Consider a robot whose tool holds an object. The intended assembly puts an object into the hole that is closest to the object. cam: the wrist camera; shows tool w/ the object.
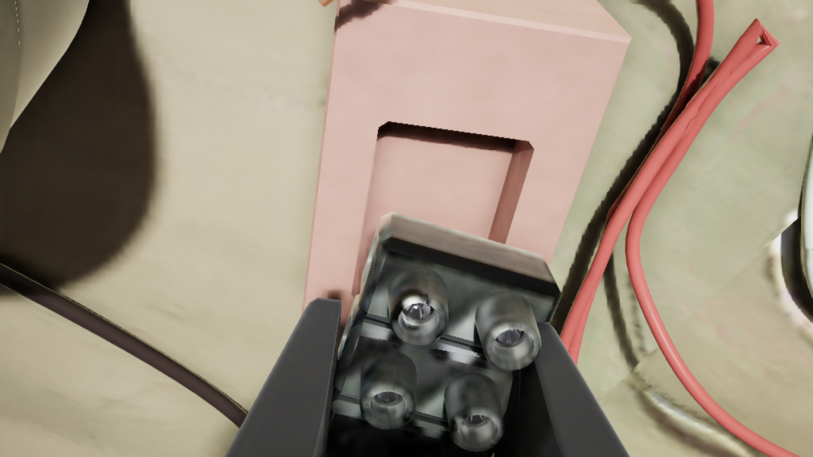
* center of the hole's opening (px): (436, 226)
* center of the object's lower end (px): (427, 339)
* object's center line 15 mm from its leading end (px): (432, 411)
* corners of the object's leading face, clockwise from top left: (383, 205), (549, 254), (464, 454), (315, 417)
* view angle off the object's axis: 30°
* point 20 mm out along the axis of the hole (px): (448, 310)
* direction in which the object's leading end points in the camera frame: [-0.01, -0.36, 0.93]
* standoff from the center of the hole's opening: 25 mm
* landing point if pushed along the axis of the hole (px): (416, 230)
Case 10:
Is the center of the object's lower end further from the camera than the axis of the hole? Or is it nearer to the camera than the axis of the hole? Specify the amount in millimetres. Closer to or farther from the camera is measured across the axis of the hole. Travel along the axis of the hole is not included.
0 mm
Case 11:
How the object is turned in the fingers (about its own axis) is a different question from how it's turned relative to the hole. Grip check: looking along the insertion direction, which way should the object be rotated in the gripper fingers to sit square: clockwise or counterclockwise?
Counterclockwise
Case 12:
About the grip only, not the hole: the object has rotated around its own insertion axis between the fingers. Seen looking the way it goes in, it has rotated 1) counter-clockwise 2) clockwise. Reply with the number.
2
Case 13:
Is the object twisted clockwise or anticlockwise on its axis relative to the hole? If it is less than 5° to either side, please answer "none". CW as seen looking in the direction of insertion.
clockwise
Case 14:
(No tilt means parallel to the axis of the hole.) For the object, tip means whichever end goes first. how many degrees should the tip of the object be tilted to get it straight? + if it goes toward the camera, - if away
+13°
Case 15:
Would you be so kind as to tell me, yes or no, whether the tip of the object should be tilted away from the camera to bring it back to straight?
No
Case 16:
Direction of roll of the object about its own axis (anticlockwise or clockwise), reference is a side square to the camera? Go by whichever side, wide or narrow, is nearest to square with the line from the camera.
clockwise
